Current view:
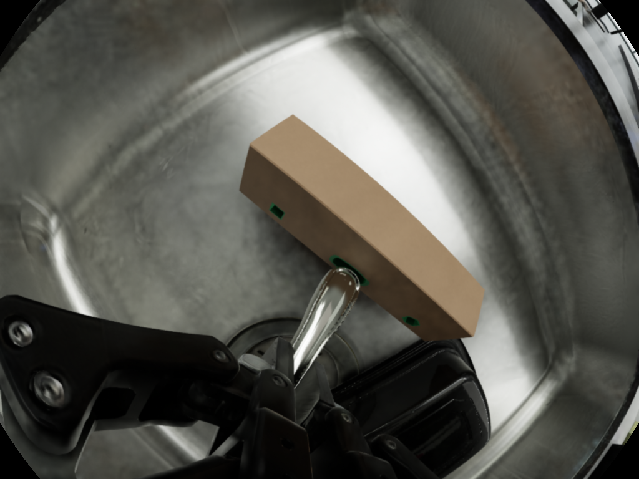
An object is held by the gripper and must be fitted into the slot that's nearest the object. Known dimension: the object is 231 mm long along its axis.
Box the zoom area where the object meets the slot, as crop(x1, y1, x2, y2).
crop(250, 230, 380, 360)
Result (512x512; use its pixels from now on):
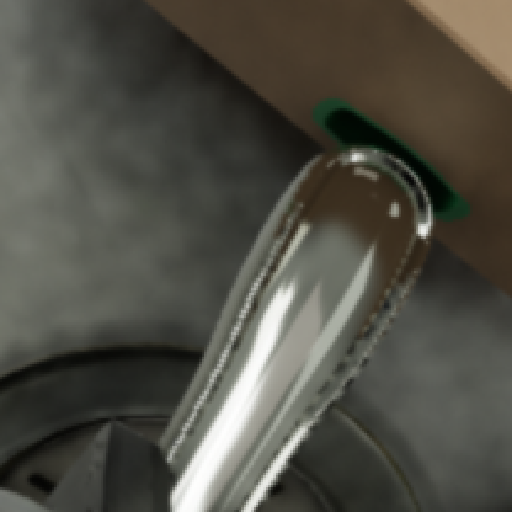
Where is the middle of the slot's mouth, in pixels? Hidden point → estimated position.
[391, 162]
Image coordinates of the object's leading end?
[391, 164]
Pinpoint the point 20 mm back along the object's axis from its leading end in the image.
[324, 282]
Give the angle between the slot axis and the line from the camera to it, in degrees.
61.7
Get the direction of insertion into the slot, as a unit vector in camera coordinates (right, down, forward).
[0.52, -0.69, 0.51]
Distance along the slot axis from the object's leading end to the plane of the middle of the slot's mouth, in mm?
1 mm
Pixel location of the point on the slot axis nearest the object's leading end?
[389, 165]
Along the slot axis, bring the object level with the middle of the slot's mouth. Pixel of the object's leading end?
[393, 161]
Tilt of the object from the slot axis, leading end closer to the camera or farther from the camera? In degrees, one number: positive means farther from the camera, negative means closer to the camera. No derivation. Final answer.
2.4
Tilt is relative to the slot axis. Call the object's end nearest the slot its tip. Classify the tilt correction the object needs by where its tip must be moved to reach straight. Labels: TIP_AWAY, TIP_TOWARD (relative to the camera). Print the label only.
TIP_TOWARD
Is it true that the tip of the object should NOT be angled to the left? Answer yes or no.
yes
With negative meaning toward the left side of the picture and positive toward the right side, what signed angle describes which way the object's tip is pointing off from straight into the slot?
-1.7°
